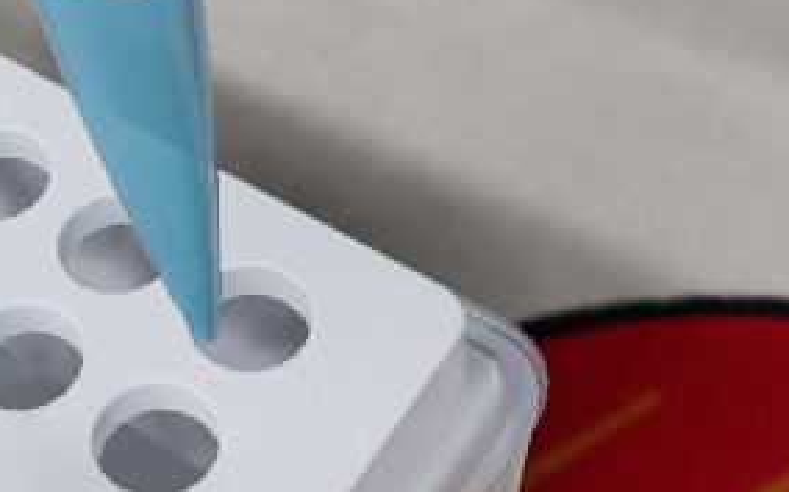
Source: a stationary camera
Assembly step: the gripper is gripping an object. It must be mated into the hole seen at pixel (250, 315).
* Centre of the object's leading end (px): (206, 332)
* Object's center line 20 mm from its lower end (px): (176, 213)
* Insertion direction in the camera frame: [0.15, 0.60, 0.78]
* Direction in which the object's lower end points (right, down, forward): [0.19, 0.42, 0.89]
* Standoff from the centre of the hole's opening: 2.6 mm
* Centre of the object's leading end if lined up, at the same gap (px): (248, 294)
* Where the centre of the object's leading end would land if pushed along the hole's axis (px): (209, 353)

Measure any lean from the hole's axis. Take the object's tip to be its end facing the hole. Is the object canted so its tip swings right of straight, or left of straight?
Right

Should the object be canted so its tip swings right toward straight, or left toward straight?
Left

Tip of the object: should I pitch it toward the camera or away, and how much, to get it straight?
Toward, 12°

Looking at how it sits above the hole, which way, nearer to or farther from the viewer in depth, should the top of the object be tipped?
Away from the viewer

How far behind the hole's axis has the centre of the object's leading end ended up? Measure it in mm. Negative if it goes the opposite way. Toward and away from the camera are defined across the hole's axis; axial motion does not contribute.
-2.6

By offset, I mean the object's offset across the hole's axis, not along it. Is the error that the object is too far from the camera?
No
